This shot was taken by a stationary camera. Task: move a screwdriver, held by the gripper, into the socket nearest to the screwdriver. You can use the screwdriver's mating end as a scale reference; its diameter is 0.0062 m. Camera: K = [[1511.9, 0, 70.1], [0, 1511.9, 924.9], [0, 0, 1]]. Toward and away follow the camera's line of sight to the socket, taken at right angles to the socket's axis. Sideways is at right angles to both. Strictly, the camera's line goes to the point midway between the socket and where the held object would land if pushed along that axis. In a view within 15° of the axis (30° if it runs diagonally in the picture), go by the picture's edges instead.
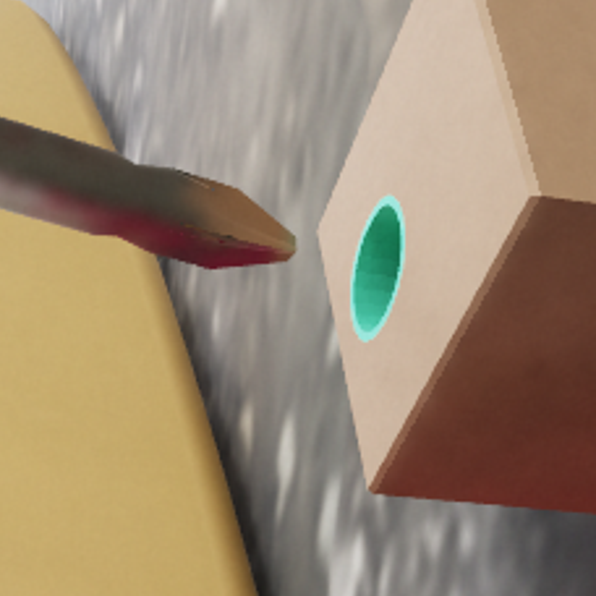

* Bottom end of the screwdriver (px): (296,250)
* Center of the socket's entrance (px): (376,269)
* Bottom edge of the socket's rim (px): (365,333)
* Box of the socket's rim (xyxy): [353, 204, 401, 333]
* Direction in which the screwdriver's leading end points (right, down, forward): [0.91, 0.07, 0.41]
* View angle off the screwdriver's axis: 62°
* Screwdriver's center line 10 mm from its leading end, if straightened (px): (181,236)
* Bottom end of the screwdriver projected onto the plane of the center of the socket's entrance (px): (374,260)

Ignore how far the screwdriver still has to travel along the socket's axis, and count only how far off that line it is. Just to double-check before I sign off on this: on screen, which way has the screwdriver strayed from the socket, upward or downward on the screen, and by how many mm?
Upward, 1 mm

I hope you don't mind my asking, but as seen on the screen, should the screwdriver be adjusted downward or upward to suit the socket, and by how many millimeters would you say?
Downward, 1 mm

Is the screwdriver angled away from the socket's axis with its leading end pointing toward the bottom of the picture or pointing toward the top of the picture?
Down

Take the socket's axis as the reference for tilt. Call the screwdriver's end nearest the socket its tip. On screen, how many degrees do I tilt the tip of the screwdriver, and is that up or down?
7°, up

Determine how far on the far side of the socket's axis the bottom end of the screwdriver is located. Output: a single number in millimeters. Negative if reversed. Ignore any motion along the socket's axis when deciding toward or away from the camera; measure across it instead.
+1

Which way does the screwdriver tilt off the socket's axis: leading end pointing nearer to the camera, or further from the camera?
Further

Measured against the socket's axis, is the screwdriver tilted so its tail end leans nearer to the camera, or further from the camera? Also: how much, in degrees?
10° nearer
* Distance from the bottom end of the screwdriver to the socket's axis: 1 mm
